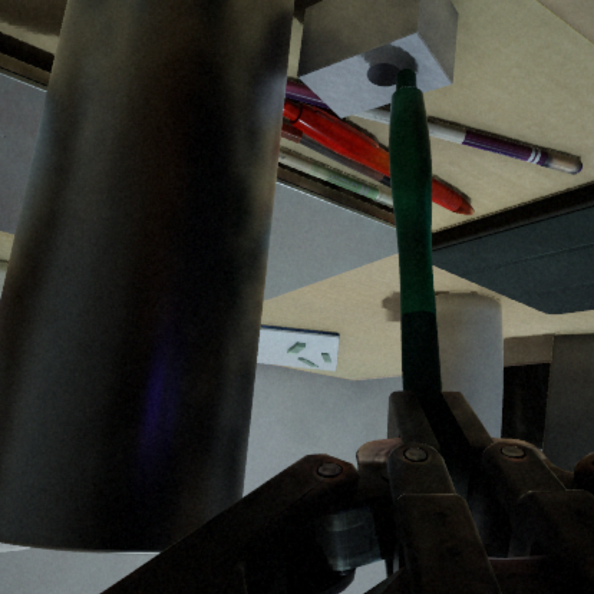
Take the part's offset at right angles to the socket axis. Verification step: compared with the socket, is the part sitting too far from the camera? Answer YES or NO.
NO

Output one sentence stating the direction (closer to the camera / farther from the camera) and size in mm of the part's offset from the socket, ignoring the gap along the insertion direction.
The part is 3.1 mm closer to the camera.

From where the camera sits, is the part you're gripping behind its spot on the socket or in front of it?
In front

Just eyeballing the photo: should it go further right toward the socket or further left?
It should go further left.

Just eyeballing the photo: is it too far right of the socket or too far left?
It's too far right.

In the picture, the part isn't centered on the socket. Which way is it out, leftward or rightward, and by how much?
Rightward, 7.4 mm

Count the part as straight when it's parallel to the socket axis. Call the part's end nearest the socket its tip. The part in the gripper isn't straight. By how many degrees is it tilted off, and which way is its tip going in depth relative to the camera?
4.6°, tip away from the camera

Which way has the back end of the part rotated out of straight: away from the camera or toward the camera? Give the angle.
Toward the camera, 4.6°

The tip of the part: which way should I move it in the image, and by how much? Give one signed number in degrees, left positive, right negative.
-6.9°

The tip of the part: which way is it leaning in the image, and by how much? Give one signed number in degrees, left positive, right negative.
6.9°

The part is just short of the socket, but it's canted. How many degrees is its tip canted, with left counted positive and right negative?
+6.9°
